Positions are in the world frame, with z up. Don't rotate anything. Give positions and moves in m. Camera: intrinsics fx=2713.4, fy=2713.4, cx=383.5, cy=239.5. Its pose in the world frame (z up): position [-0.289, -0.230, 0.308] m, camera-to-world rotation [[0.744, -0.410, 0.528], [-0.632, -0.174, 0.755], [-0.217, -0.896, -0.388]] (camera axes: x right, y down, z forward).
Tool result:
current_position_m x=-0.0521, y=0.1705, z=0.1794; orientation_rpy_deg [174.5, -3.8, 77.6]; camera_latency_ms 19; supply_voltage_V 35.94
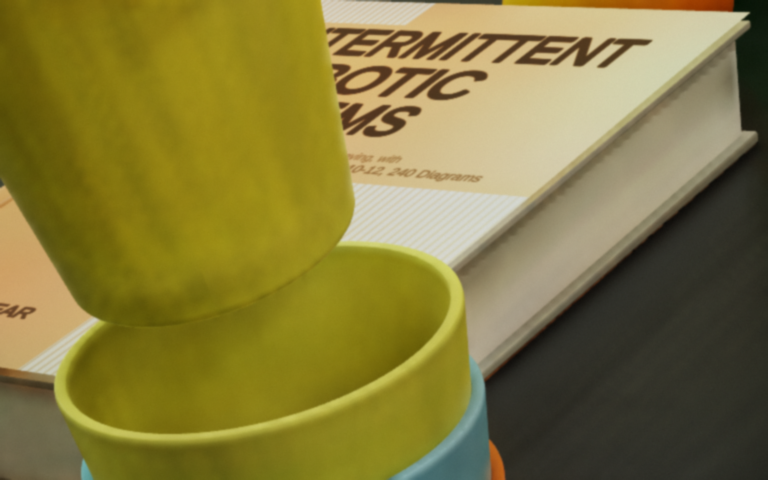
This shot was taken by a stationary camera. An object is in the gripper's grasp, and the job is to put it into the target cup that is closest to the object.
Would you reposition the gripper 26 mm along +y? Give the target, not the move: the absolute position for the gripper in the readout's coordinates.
x=-0.0521, y=0.1965, z=0.1794
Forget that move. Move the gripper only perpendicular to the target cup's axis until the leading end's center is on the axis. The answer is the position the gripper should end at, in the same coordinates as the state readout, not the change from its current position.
x=-0.0527, y=0.1628, z=0.1794
